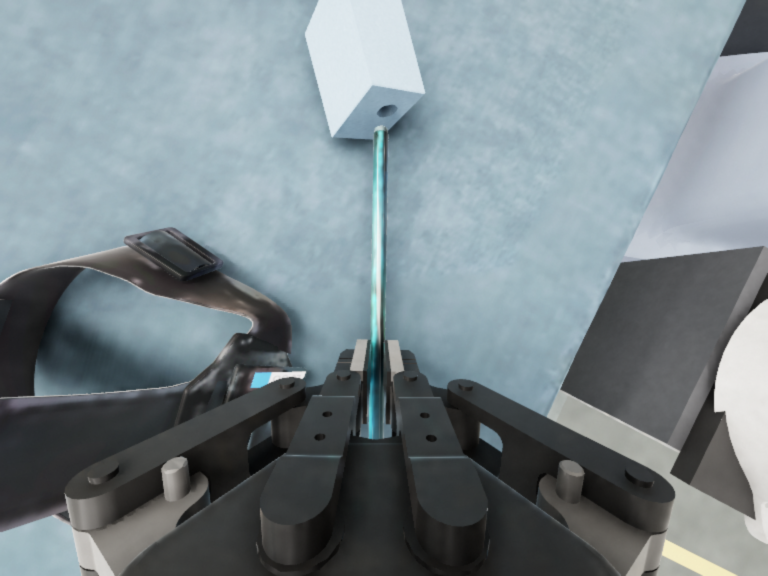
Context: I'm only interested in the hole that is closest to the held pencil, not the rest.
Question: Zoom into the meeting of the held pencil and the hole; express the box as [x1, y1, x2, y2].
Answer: [320, 90, 430, 200]
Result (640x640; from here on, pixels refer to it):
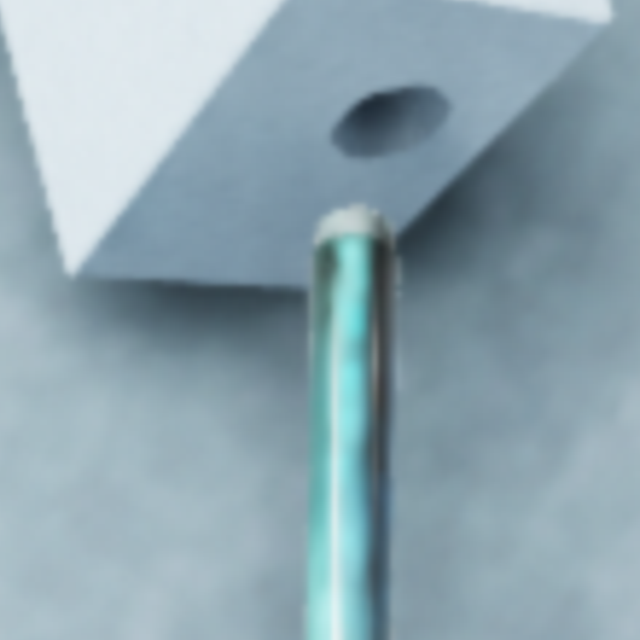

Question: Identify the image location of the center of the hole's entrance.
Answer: (390, 123)

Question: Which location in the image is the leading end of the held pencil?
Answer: (355, 221)

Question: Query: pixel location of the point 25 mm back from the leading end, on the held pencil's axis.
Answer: (351, 513)

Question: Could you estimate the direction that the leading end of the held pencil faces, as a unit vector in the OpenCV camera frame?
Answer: [0.02, -1.00, 0.01]

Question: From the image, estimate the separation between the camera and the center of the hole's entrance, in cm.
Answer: 18.4 cm

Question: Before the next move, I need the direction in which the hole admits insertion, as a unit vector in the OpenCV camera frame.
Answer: [-0.25, -0.97, 0.00]

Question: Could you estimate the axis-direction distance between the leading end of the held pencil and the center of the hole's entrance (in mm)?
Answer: 8.5 mm

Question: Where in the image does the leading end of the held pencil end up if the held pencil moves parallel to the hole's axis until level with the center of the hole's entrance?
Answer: (330, 125)

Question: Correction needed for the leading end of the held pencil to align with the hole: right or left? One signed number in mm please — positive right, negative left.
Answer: 5.0

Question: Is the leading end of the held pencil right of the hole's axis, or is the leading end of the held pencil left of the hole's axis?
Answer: left

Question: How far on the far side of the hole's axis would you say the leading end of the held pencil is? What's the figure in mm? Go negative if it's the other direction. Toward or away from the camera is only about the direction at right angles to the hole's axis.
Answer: -2.8

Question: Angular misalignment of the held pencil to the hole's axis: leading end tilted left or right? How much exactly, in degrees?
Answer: right, 15°

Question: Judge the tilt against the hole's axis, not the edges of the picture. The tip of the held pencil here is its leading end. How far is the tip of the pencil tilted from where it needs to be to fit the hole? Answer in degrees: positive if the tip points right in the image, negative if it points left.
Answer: +15°

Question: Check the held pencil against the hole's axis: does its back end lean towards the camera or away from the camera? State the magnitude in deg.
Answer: towards, 3°

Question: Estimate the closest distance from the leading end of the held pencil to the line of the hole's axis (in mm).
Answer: 5.7 mm
